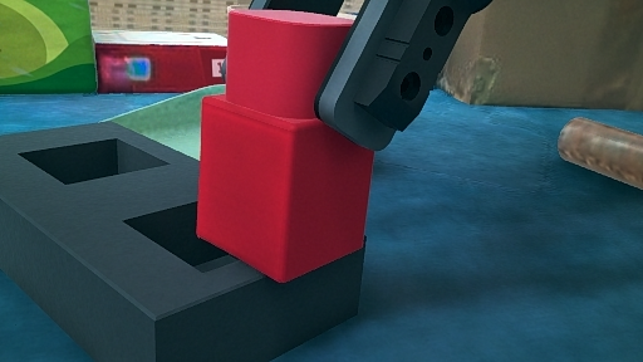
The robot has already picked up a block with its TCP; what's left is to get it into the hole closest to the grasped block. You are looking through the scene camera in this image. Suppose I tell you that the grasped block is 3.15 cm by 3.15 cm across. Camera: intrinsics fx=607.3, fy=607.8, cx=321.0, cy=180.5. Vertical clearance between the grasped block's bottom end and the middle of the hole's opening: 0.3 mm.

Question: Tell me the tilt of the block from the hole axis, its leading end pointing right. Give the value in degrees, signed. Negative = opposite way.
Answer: -1
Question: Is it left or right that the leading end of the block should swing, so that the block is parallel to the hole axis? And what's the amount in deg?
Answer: right, 1 degree
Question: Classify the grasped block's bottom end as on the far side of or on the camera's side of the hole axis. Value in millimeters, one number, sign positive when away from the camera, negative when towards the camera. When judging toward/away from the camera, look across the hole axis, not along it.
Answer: -9.0
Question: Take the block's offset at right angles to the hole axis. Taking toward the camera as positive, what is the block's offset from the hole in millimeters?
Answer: 9.0 mm
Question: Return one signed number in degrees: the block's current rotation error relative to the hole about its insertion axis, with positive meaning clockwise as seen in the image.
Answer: -2
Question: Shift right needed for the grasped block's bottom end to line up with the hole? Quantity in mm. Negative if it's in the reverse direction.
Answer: -16.9
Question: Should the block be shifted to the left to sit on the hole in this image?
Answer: Yes
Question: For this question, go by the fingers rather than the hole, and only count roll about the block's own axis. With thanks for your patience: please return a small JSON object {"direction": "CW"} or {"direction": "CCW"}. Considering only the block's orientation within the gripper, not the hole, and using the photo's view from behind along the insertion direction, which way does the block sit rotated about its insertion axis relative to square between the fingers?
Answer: {"direction": "CCW"}
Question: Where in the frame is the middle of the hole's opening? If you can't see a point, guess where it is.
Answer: (218, 227)
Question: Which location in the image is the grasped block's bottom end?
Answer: (281, 242)
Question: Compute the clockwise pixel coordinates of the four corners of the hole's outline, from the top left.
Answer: (121, 220), (230, 192), (314, 233), (203, 273)
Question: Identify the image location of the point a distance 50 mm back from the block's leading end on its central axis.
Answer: (296, 50)
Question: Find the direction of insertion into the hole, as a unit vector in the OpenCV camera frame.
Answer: [-0.08, 0.94, 0.34]
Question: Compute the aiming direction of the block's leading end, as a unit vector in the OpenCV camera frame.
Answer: [-0.09, 0.94, 0.33]
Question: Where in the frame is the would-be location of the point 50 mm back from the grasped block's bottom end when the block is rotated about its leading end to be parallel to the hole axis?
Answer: (293, 50)
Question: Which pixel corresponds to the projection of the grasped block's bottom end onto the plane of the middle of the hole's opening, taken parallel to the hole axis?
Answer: (281, 243)
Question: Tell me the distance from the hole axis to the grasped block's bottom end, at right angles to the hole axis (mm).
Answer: 19.1 mm
